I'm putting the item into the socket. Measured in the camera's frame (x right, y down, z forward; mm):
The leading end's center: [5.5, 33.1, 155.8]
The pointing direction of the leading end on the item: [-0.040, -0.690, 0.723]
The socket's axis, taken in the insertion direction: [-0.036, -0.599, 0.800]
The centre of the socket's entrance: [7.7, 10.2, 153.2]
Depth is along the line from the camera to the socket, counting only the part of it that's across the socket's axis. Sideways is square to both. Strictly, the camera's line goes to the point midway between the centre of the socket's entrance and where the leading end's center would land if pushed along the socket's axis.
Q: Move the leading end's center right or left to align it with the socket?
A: right
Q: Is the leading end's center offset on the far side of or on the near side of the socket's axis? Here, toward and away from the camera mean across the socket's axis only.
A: far side
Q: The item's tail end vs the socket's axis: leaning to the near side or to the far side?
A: far side
